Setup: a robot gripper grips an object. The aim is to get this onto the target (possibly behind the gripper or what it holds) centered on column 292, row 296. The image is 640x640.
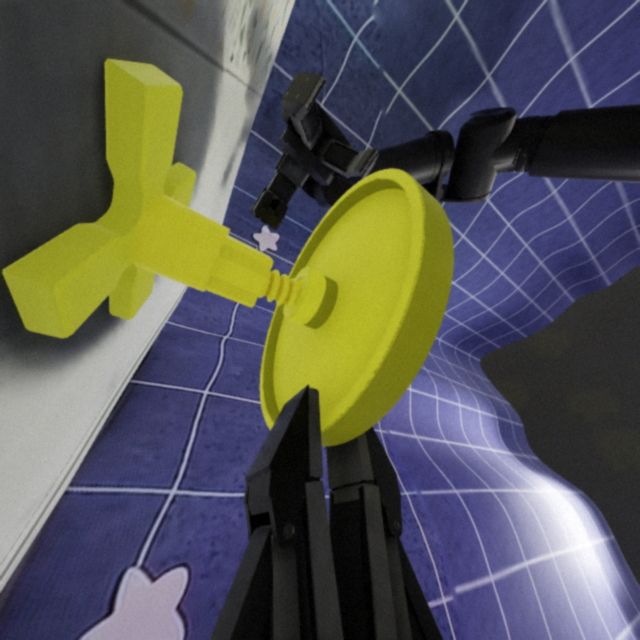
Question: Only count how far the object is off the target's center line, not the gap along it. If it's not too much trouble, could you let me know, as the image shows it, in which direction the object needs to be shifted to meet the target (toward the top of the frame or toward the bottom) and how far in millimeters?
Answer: Toward the bottom of the frame, 3.9 mm

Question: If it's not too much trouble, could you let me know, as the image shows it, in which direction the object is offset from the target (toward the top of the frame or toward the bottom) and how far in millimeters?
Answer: Toward the top of the frame, 3.9 mm
